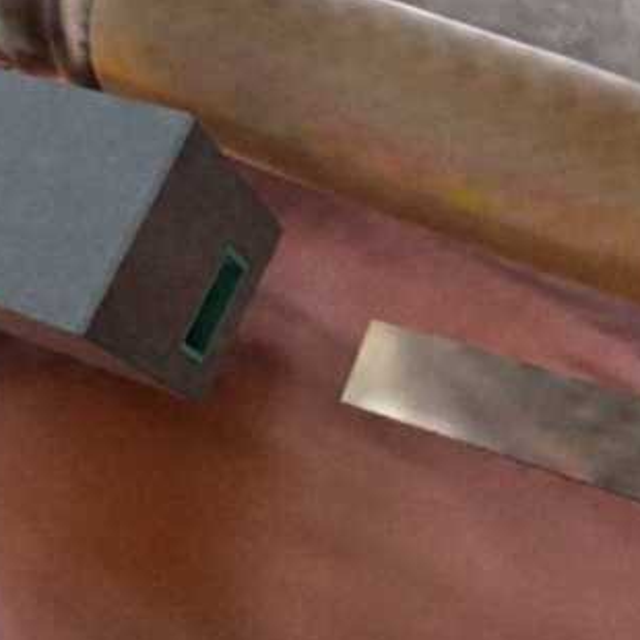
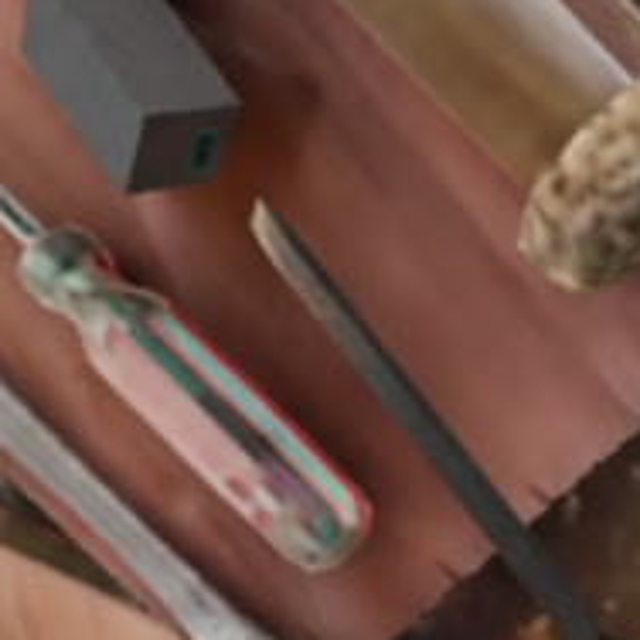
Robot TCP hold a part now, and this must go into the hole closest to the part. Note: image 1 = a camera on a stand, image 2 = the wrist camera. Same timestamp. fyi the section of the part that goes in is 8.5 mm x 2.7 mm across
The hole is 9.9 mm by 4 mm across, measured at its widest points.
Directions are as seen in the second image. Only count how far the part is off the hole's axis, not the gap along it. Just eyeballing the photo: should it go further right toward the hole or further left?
It should go further left.

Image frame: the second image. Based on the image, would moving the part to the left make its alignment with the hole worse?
No

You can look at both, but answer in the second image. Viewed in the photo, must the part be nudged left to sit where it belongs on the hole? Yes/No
Yes

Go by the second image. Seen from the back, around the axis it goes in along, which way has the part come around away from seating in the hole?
Counterclockwise

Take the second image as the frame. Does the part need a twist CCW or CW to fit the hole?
It needs a 4° twist CW.

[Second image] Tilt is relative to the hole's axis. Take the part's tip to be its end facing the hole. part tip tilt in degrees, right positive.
-2

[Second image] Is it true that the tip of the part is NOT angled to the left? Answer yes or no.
no

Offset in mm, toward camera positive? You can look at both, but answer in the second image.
-1.7 mm

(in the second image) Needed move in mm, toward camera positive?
1.7 mm
